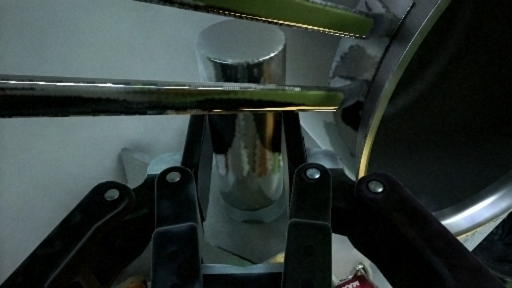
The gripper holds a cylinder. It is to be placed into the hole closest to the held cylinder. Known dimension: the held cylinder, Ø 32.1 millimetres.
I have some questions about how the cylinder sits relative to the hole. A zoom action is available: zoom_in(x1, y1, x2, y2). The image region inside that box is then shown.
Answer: zoom_in(110, 0, 390, 280)
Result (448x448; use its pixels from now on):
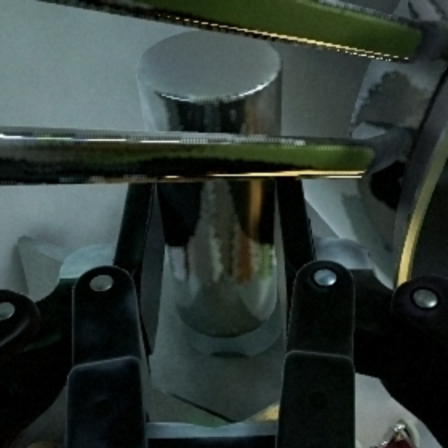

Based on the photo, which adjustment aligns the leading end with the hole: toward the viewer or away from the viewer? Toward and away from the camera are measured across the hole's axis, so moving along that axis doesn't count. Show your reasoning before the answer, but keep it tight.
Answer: Leading end at [225, 297], hole at [230, 317]
Gap along the axis ≈ 5.1 mm
Pushed straight in, it lands at [225, 308]
Its miss has a component of 8.7 px away from the viewer
Scale that way ≈ 2.26 px/mm
Offset = 8.7 / 2.26 = 3.8 mm
=> Toward

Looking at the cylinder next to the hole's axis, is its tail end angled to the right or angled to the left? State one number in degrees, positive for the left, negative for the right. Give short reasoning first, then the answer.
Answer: Leading end at [225, 297]
50 mm back along its center line: [216, 172]
If it were straight, that would be at [230, 159]
The difference has a component of 12.7 px to the left
At about 3.85 px/mm, that's 12.7 / 3.85 = 3.3 mm
Its tail end leans asin(3.3 / 50) = 4° that way, so its leading end points to the right
=> 4

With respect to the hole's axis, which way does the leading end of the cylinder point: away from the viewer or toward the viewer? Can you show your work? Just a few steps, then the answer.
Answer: Leading end at [225, 297]
50 mm back along its center line: [216, 172]
If it were straight, that would be at [230, 159]
The difference has a component of 12.4 px toward the viewer
At about 2.01 px/mm, that's 12.4 / 2.01 = 6.2 mm
Its tail end leans asin(6.2 / 50) = 7° that way, so its leading end points away from the viewer
=> Away

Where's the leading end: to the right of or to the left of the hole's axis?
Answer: Left

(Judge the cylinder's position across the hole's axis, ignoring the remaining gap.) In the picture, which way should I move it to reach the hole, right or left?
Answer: right
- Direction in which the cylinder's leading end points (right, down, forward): [0.03, 0.71, 0.70]
